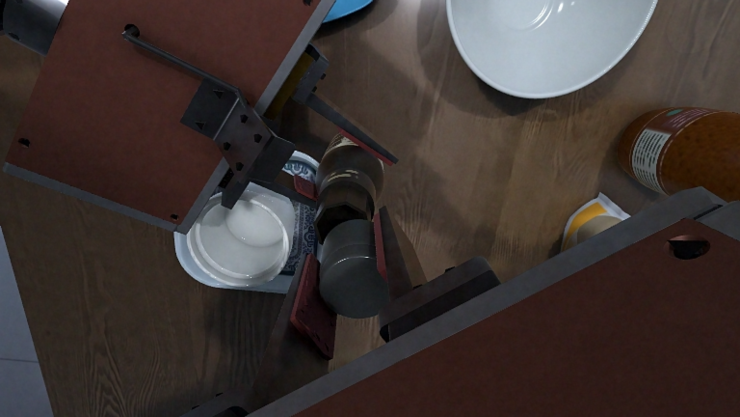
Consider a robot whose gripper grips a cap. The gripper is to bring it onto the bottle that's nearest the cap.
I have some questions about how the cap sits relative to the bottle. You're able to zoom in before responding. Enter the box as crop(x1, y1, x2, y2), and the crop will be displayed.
crop(270, 170, 440, 340)
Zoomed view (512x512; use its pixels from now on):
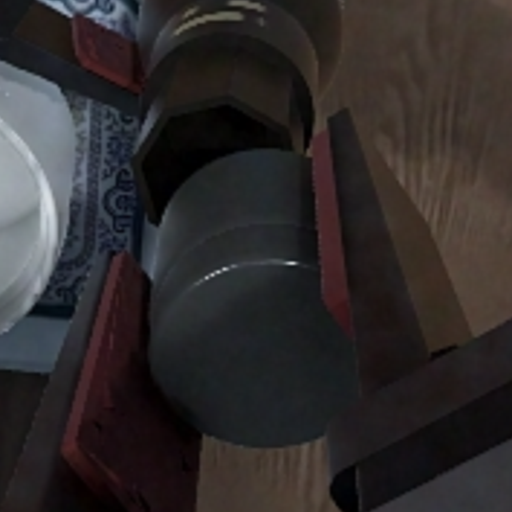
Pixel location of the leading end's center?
(265, 245)
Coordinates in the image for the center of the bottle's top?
(217, 176)
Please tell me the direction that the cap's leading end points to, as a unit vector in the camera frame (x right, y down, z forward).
[-0.05, -0.42, 0.91]
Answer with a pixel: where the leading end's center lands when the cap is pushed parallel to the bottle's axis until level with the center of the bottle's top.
(266, 226)
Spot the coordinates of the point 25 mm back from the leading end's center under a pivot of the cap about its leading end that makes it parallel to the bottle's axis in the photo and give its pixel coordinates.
(260, 341)
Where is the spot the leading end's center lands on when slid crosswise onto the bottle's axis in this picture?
(214, 193)
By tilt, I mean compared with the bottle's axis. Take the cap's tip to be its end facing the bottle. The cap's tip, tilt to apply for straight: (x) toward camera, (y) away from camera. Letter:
y
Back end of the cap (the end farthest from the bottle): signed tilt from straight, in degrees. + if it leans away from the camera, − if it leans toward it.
3°
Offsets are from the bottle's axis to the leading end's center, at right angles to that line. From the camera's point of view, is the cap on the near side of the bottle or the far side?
The far side.
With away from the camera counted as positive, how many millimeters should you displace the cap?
-7.4 mm
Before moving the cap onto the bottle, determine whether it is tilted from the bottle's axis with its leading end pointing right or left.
Left
